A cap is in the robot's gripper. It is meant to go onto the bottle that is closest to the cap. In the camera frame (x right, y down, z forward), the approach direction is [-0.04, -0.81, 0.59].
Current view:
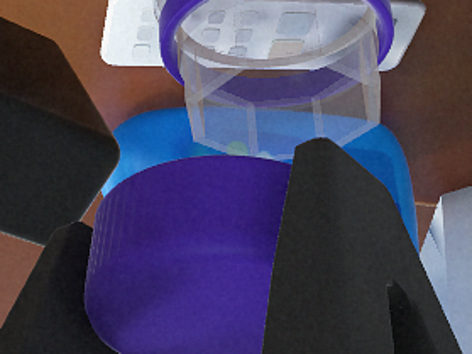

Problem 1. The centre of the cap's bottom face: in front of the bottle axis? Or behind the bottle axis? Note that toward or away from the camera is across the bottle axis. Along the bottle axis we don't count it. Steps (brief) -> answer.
Leading end at (228, 230), bottle at (284, 113)
Gap along the axis ≈ 16.2 mm
Pushed straight on, it lands at (219, 104)
Its miss has a component of 14.6 px toward the viewer
Scale that way ≈ 4.41 px/mm
Offset = 14.6 / 4.41 = 3.3 mm
Answer: In front
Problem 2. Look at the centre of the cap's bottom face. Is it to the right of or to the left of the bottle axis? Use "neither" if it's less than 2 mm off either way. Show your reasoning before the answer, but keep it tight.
Leading end at (228, 230), bottle at (284, 113)
Gap along the axis ≈ 16.2 mm
Pushed straight on, it lands at (219, 104)
Its miss has a component of 63.8 px to the left
Scale that way ≈ 8.45 px/mm
Offset = 63.8 / 8.45 = 7.6 mm
Answer: Left
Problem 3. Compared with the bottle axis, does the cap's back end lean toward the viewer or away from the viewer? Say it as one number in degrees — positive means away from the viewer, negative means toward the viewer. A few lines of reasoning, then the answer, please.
If it were straight, the cap would be seen about 64° from end-on
It's seen about 59° from end-on
Its back end leans 64 - 59 = 5° toward the viewer, so its leading end points away from the viewer
Answer: -5
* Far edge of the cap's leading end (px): (236, 295)
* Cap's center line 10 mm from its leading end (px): (227, 313)
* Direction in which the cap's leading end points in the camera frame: [0.04, -0.75, 0.66]
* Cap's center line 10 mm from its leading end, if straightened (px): (234, 317)
